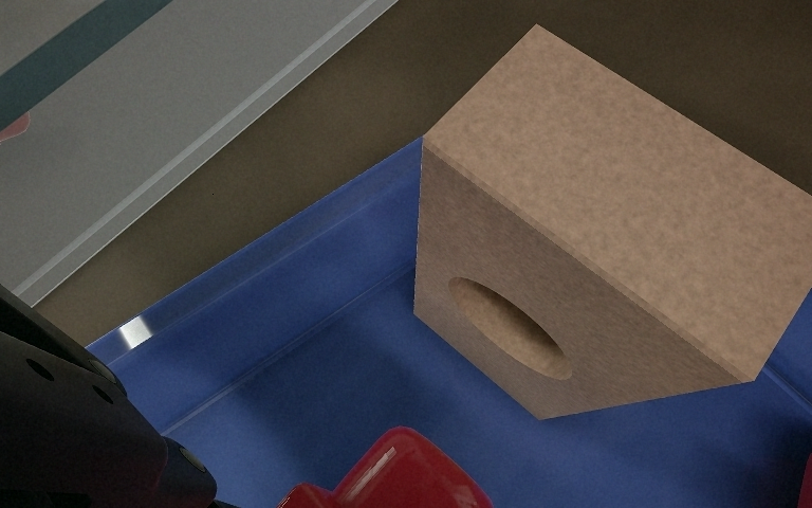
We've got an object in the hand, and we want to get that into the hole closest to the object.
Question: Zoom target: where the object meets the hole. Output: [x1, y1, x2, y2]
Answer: [360, 148, 720, 508]
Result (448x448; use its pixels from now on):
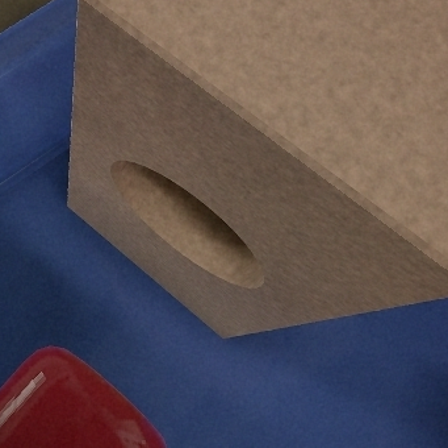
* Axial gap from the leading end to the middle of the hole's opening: 28 mm
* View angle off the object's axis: 87°
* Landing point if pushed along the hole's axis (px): [219, 253]
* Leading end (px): [113, 390]
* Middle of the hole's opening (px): [182, 225]
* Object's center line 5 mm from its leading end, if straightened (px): [92, 417]
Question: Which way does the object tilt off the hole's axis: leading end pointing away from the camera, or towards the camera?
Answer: Away
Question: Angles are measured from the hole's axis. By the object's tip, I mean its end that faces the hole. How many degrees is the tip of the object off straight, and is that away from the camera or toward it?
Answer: 2°, away from the camera
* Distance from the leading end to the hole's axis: 8 mm
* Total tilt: 2°
